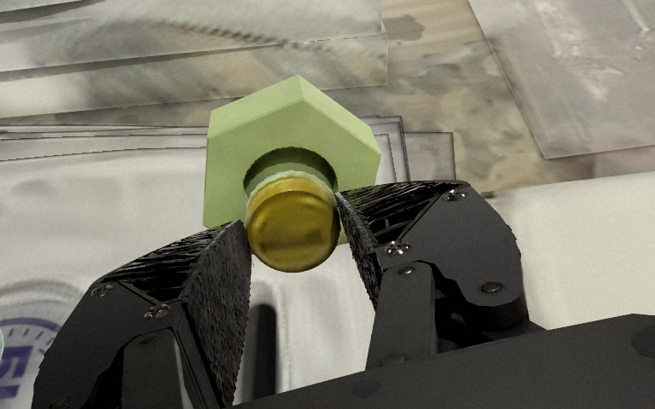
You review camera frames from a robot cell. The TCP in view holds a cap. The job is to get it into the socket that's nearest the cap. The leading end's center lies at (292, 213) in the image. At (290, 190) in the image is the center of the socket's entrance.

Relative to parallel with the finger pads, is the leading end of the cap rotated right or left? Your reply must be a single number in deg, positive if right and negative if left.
0
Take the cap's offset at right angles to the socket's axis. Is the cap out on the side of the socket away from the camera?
No
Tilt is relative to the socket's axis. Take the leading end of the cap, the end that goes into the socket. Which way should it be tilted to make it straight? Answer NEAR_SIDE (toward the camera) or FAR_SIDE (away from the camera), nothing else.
NEAR_SIDE
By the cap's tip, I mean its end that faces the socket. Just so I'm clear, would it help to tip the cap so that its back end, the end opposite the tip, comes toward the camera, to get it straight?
No
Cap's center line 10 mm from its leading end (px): (293, 227)
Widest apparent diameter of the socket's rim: 97 px
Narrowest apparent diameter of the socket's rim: 84 px
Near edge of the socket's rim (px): (285, 146)
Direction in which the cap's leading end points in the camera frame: [-0.10, -0.41, 0.91]
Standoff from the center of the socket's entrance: 17 mm
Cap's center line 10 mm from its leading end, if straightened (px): (294, 230)
